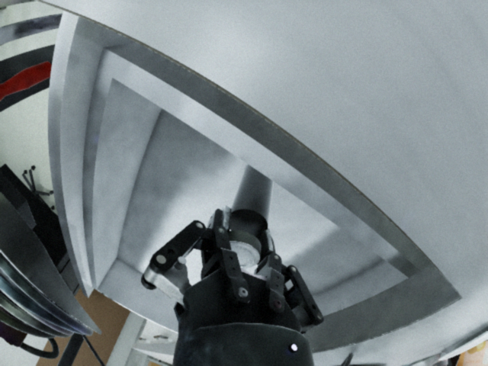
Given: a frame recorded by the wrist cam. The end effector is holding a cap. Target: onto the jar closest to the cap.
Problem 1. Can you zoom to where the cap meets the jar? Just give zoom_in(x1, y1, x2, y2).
zoom_in(200, 170, 300, 270)
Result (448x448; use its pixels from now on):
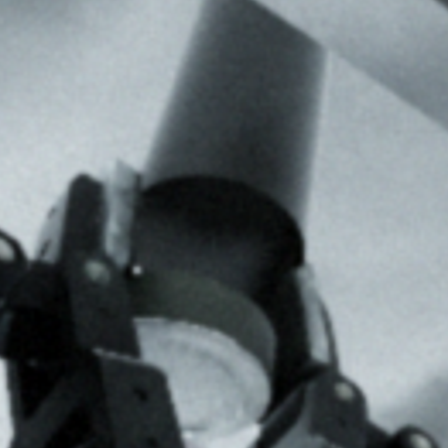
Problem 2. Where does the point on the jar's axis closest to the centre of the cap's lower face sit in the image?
(191, 329)
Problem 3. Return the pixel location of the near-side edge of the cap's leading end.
(189, 273)
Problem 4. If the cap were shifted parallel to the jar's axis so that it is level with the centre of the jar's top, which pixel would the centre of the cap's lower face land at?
(195, 253)
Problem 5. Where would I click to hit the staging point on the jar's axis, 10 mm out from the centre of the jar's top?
(204, 279)
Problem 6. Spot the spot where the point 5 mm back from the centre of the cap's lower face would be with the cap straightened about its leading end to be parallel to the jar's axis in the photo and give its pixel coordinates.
(169, 356)
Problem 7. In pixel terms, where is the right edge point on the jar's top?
(304, 267)
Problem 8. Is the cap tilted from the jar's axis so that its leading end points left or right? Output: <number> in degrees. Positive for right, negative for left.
-4
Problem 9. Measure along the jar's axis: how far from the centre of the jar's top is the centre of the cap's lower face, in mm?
23.4 mm
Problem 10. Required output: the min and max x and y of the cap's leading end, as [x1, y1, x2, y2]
[75, 270, 274, 393]
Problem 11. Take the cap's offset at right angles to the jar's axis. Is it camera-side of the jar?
No.
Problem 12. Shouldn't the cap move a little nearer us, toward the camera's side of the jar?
Yes
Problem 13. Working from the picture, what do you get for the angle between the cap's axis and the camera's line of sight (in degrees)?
53 degrees
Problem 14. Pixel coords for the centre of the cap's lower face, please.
(174, 337)
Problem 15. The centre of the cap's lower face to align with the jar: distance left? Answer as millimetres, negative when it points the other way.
-3.0
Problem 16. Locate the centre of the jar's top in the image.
(212, 245)
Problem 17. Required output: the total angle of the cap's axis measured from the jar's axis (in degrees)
4 degrees
